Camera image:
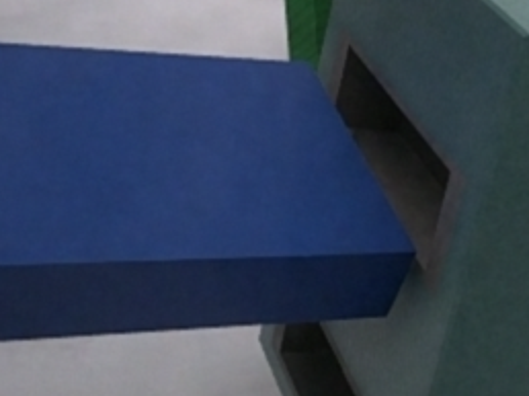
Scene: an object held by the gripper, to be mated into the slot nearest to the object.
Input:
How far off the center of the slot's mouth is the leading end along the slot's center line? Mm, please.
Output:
5.3 mm
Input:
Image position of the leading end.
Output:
(346, 181)
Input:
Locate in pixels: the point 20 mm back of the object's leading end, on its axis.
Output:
(234, 180)
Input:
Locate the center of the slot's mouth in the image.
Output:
(383, 147)
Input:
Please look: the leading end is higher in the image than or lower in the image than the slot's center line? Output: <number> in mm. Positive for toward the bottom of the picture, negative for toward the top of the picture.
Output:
6.0
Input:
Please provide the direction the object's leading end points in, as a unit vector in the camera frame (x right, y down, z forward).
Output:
[0.81, 0.07, 0.58]
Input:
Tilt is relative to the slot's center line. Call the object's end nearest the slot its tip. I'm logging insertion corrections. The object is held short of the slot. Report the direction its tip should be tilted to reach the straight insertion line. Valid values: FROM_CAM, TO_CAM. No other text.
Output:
TO_CAM
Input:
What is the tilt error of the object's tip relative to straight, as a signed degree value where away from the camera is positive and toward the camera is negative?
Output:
+8°
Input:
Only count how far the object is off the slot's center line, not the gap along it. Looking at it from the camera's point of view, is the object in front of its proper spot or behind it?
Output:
behind
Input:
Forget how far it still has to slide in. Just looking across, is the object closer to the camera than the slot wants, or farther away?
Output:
farther away
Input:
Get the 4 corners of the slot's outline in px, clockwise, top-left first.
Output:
(348, 43), (450, 171), (425, 271), (329, 128)
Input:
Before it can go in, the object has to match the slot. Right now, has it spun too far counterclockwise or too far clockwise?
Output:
clockwise
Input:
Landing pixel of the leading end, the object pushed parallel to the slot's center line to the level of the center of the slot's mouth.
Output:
(376, 182)
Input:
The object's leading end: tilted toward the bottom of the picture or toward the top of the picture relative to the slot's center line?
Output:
Up
